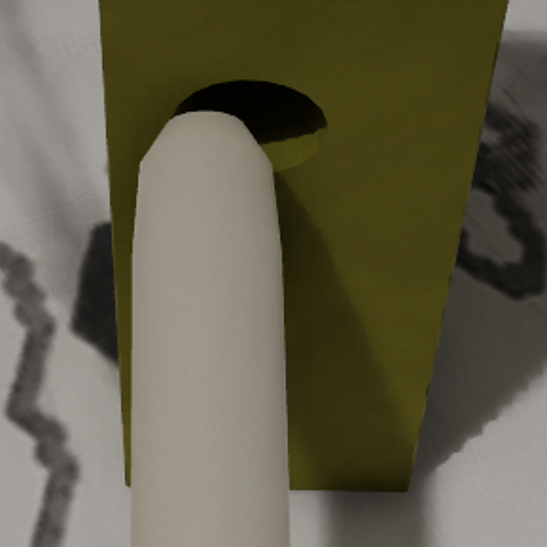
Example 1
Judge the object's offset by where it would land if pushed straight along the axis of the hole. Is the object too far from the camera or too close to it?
Too close to the camera, by 2 mm.
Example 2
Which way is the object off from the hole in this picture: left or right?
left
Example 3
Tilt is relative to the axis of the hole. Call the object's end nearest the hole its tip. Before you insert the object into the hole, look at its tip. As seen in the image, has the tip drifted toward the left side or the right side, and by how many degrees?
The left side, 2 degrees
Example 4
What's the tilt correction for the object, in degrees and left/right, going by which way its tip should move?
2° right
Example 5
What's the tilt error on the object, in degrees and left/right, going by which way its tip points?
2° left
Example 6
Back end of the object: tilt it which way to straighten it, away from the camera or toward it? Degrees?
Toward the camera, 9°
